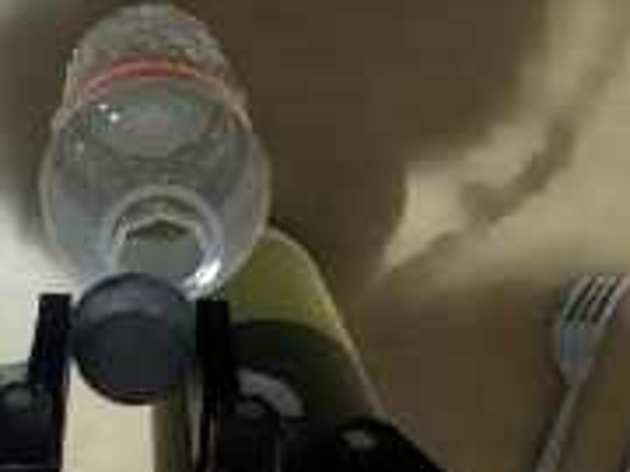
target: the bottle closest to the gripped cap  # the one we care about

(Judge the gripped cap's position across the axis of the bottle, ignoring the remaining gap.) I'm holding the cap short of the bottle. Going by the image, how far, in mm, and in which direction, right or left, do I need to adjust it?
6.7 mm, right
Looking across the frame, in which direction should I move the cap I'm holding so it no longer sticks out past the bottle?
To the right.
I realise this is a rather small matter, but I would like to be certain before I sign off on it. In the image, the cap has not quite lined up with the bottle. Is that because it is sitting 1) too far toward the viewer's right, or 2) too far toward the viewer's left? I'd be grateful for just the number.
2
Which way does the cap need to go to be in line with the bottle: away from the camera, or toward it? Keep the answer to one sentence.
It needs to go toward the camera.
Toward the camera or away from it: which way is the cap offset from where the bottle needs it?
Away
